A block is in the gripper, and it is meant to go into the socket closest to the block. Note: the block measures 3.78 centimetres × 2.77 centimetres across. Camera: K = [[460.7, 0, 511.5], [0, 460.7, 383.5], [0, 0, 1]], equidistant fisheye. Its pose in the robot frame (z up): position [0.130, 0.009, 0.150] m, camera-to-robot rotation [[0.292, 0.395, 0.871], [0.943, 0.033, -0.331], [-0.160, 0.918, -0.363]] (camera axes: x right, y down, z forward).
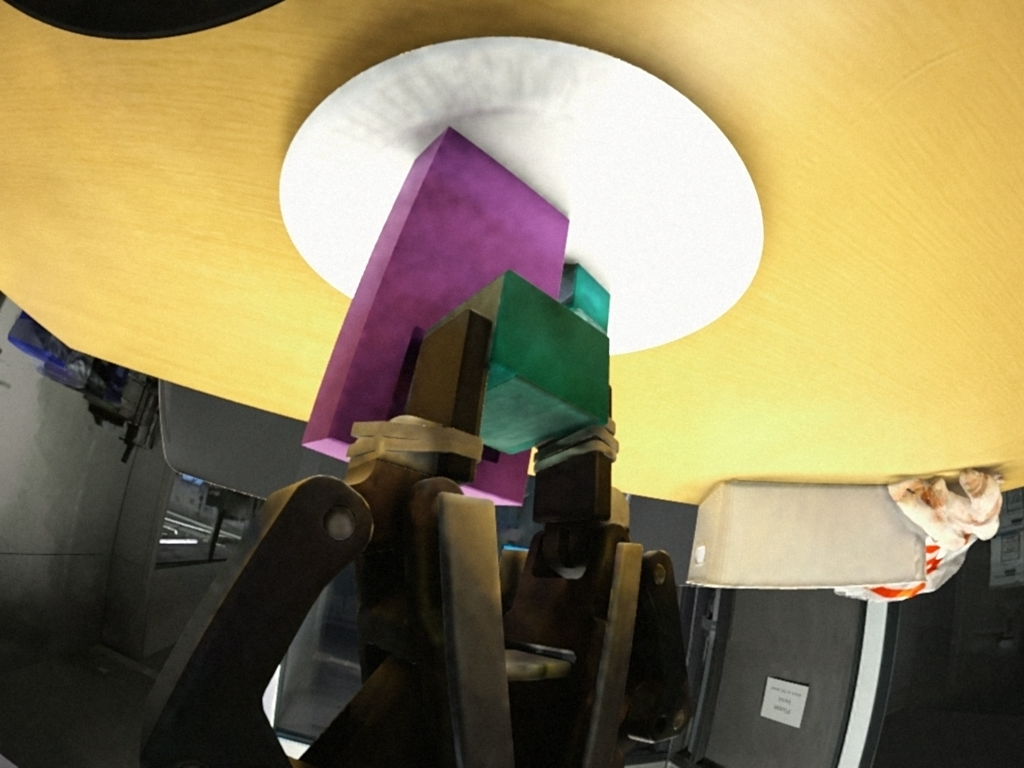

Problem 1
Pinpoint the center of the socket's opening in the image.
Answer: [456, 398]

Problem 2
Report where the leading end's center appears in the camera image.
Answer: [467, 395]

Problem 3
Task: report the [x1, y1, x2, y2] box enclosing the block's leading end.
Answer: [402, 329, 520, 458]

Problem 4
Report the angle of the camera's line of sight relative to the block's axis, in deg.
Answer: 40°

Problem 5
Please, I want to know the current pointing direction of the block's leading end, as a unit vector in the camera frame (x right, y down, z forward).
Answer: [-0.64, 0.30, 0.71]

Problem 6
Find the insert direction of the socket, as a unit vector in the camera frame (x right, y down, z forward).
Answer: [-0.66, 0.18, 0.73]

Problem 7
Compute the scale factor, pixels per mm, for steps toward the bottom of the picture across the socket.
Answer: 3.2

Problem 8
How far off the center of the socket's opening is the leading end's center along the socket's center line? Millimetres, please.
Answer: 6.2 mm

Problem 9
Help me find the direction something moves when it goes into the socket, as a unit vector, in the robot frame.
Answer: [0.52, -0.86, 0.00]

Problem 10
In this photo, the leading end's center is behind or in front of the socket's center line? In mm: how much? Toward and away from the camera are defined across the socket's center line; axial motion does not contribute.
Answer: In front, 0.4 mm

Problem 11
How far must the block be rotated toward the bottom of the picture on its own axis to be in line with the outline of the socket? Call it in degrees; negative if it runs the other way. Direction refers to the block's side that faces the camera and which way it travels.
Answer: 1

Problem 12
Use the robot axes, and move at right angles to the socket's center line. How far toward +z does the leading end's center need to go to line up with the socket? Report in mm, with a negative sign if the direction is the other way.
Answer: -0.1

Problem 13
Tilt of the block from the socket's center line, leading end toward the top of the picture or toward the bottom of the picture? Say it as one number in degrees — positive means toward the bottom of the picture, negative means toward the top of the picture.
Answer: 7

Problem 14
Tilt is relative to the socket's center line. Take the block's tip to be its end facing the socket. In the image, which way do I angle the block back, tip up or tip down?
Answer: Tip up

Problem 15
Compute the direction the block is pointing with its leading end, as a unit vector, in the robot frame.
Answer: [0.55, -0.83, 0.12]

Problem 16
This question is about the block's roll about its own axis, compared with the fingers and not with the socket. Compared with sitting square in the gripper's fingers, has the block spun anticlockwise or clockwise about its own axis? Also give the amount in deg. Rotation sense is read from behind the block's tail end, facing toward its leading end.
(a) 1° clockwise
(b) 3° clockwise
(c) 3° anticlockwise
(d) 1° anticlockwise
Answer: b
